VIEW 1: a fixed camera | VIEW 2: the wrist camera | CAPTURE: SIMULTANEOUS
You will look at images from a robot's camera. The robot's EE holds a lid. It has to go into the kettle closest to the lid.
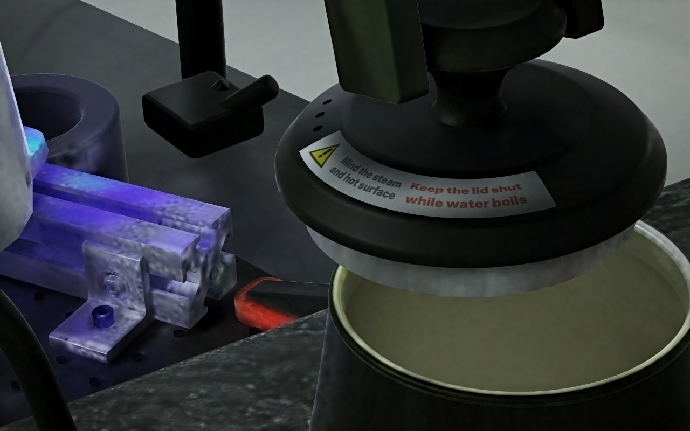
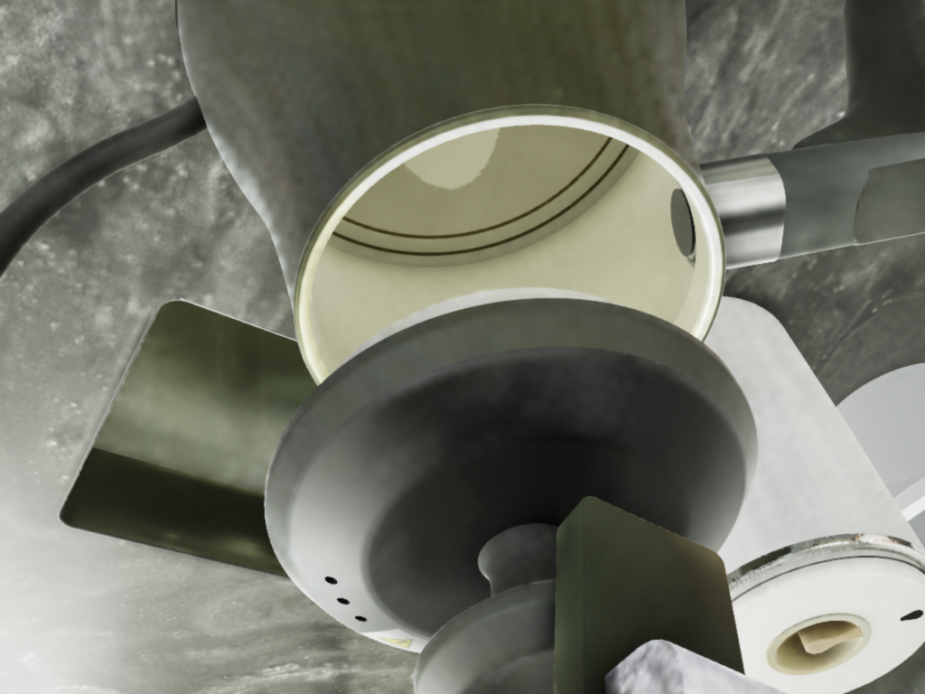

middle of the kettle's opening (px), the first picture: (514,285)
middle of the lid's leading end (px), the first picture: (469,206)
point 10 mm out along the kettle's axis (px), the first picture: (514,246)
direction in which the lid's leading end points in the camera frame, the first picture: [0.04, 0.86, 0.52]
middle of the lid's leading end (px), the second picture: (503,448)
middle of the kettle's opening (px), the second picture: (514,314)
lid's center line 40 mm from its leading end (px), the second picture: (550,656)
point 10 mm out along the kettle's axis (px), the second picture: (524,348)
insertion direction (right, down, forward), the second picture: [-0.13, -0.63, 0.76]
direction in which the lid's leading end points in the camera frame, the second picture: [-0.12, -0.63, 0.77]
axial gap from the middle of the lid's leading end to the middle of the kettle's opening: 24 mm
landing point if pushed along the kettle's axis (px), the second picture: (483,358)
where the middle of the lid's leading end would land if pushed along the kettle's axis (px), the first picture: (470,302)
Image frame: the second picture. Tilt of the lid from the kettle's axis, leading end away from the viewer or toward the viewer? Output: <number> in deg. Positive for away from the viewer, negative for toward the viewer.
0
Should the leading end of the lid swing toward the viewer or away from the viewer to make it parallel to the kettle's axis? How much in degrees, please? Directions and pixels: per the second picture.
0°
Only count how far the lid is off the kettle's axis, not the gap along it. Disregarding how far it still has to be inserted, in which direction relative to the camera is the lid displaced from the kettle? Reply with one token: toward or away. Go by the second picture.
away
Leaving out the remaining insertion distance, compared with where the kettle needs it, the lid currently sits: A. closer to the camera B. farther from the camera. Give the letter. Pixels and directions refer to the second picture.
B
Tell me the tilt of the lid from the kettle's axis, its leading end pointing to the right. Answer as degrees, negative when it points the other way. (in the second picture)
0
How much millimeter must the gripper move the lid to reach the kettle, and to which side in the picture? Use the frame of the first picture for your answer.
9 mm to the right
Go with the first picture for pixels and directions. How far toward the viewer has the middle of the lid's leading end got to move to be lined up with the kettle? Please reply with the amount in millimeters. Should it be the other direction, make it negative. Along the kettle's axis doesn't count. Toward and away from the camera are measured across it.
-7
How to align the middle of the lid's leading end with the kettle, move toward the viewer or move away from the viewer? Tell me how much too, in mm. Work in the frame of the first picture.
away, 7 mm
